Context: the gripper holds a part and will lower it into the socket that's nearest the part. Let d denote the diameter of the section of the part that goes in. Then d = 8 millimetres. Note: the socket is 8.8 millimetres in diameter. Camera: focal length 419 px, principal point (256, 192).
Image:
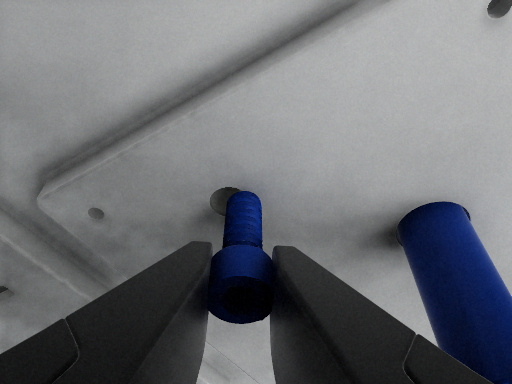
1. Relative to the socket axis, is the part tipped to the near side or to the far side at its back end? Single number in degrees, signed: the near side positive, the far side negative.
6
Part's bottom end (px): (244, 205)
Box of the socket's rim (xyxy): [210, 188, 248, 216]
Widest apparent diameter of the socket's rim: 39 px
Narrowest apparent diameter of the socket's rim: 29 px
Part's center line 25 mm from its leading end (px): (240, 287)
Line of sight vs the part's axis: 36°
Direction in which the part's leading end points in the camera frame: [0.00, -0.56, 0.83]
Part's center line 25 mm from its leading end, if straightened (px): (240, 296)
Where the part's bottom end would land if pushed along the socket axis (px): (244, 203)
